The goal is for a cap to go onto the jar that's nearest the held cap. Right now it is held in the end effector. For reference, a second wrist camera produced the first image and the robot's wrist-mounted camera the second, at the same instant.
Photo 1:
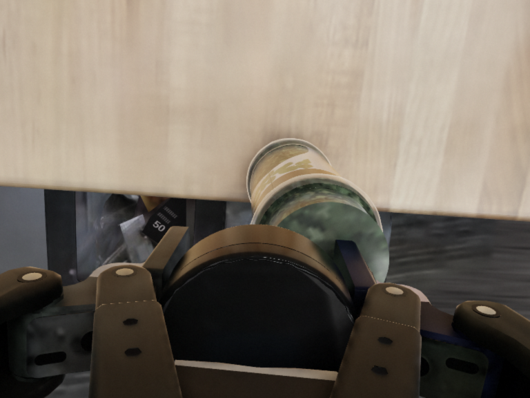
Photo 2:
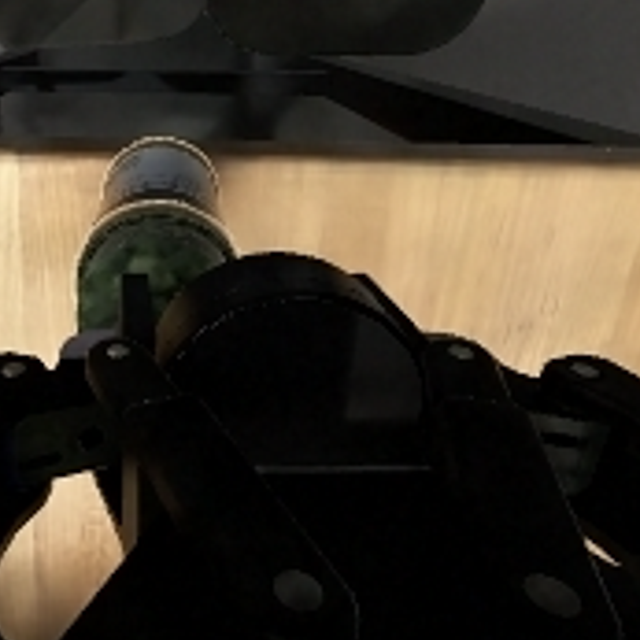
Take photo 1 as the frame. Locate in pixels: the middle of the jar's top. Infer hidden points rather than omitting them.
(326, 263)
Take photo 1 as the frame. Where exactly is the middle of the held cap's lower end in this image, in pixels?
(256, 312)
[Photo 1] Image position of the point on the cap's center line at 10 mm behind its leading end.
(255, 332)
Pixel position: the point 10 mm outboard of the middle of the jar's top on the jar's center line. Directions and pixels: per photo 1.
(332, 276)
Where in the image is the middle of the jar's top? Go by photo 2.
(157, 319)
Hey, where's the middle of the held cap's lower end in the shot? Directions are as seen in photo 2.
(267, 362)
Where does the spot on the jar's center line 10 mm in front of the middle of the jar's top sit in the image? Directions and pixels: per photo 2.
(156, 338)
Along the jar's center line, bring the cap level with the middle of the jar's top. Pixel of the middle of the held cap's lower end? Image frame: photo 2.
(251, 308)
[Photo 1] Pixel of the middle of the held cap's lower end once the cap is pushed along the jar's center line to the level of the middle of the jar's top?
(253, 271)
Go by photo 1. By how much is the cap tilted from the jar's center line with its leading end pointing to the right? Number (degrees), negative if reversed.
3
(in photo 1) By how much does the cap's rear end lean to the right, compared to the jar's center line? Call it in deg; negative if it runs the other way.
-3
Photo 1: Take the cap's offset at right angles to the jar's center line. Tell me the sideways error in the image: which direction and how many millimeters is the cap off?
Left, 23 mm
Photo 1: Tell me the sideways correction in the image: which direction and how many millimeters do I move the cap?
Right, 23 mm
